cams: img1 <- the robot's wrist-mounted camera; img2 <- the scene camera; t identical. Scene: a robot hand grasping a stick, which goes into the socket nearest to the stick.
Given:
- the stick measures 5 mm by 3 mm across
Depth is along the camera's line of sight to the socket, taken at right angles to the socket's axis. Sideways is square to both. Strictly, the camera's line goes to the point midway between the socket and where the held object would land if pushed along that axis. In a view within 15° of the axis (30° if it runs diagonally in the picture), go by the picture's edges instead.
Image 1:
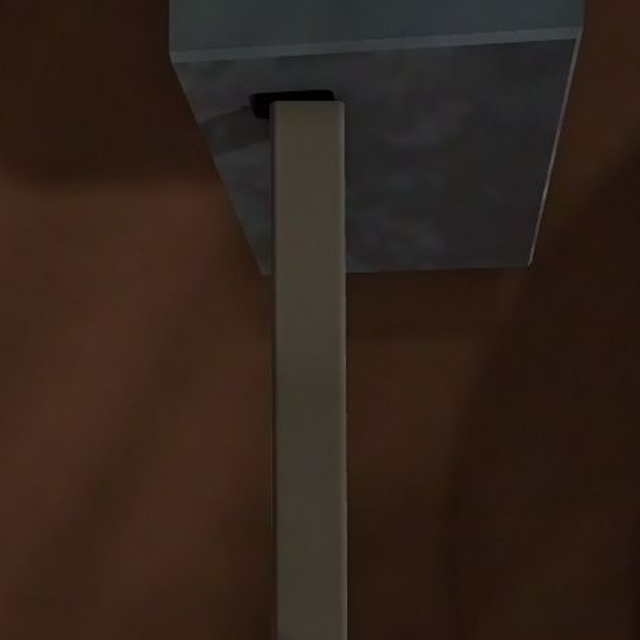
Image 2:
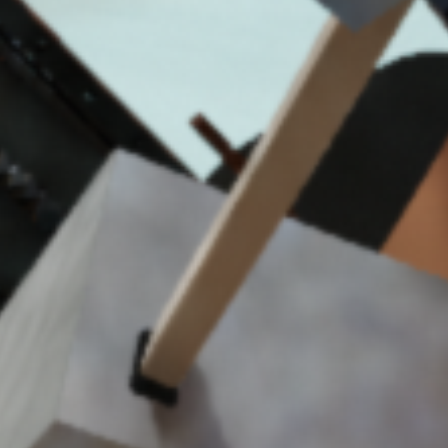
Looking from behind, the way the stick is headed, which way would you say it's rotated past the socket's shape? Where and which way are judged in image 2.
Clockwise.

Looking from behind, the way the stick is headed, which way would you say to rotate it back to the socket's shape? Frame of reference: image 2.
Counterclockwise.

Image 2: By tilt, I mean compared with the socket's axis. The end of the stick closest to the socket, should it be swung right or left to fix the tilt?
It should be swung left.

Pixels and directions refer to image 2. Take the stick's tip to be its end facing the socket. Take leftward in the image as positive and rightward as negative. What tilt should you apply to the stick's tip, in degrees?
7°

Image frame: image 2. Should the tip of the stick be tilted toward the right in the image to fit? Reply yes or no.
no

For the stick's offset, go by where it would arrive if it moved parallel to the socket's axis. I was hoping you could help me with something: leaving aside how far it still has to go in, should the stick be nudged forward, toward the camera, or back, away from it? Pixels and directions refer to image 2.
forward

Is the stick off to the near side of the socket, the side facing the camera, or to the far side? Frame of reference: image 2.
far
